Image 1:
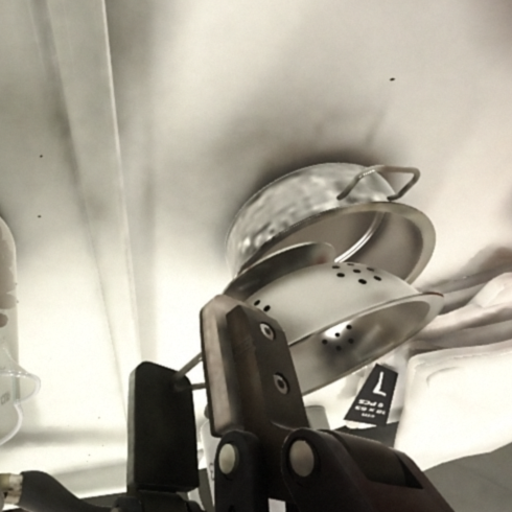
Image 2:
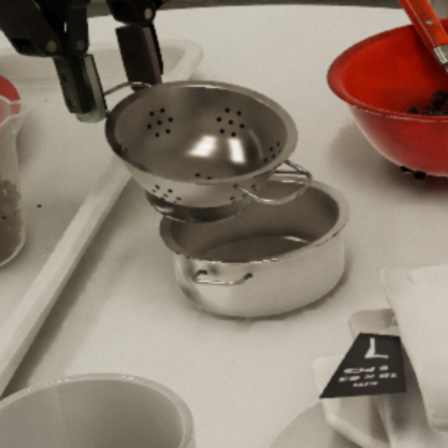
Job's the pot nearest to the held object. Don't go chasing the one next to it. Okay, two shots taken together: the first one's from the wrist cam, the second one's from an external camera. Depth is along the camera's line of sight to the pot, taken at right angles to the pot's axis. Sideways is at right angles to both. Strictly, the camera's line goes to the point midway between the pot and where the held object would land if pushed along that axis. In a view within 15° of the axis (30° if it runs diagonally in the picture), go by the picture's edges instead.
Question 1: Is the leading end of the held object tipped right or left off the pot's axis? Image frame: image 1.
Left
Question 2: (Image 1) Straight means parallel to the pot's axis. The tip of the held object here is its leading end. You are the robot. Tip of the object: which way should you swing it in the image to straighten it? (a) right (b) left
a
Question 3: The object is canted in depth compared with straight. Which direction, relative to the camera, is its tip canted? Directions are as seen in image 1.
Toward the camera
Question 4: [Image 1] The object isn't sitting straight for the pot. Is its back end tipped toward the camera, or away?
Away
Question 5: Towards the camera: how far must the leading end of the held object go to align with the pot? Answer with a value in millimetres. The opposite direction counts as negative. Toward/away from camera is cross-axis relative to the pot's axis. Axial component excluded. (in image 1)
-27.5
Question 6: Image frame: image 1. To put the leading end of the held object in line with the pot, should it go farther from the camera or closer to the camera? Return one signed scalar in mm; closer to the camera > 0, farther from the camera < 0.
-27.5
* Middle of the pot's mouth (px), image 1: (330, 281)
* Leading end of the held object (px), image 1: (276, 283)
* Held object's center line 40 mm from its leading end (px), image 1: (322, 365)
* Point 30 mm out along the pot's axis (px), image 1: (355, 334)
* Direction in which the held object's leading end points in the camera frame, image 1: [-0.37, -0.80, 0.47]
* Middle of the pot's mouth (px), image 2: (253, 216)
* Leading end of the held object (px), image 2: (198, 193)
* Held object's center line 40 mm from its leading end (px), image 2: (201, 129)
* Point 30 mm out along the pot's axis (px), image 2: (247, 165)
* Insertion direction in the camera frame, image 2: [0.13, 0.87, 0.47]
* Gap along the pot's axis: 7.4 mm
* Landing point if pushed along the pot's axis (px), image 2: (199, 205)
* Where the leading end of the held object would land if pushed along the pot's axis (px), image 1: (271, 270)
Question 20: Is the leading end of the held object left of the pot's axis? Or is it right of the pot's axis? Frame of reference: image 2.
Left
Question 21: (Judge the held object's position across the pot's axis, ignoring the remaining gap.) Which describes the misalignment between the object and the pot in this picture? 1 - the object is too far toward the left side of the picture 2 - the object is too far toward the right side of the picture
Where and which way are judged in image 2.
1
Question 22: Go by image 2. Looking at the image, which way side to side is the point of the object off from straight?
Left
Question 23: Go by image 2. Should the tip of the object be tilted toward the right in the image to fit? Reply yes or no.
yes
